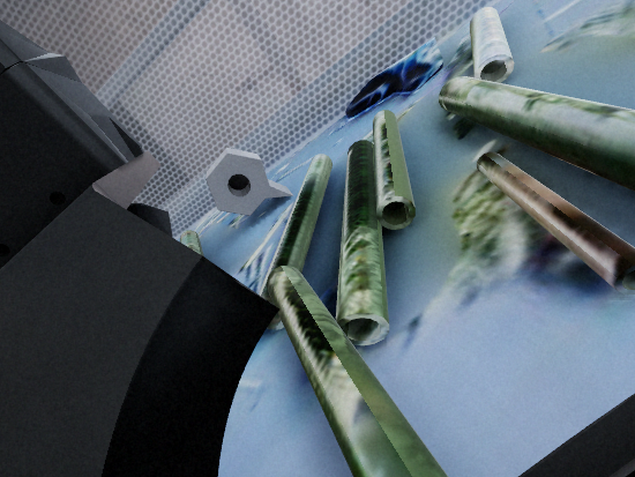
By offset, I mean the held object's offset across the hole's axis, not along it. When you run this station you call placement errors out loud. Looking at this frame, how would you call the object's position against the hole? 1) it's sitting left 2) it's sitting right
2
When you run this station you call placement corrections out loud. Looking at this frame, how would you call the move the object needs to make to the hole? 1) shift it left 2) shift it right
1
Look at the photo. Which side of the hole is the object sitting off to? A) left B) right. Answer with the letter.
B
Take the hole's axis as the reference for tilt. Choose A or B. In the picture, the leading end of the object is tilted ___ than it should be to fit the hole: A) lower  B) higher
A
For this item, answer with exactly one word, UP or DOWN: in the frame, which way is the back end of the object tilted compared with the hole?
UP
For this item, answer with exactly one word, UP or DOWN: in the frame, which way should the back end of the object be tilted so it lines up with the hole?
DOWN
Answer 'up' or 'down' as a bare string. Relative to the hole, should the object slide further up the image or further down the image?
up
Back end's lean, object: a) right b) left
a
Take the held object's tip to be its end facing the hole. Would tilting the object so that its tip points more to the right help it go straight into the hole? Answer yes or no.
yes
